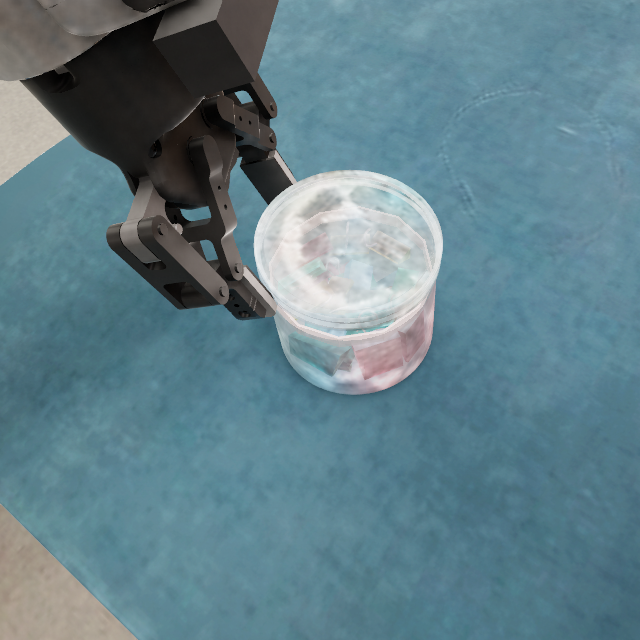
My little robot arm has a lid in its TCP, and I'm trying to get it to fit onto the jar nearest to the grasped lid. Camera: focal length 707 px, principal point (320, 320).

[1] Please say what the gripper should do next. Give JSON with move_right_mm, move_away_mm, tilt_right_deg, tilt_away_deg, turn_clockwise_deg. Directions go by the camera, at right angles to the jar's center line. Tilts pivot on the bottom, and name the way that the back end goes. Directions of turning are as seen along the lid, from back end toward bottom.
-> {"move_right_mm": 0.1, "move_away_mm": -1.5, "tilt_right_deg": -3, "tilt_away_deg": 1, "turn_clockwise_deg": 0}
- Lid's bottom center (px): (347, 252)
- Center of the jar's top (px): (349, 268)
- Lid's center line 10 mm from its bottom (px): (347, 241)
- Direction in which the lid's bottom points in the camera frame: [0.04, 0.53, 0.85]
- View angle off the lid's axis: 37.6 degrees
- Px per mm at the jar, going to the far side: 1.4
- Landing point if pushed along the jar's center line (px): (349, 266)
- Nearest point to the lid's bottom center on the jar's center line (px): (348, 254)
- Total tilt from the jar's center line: 3.5 degrees
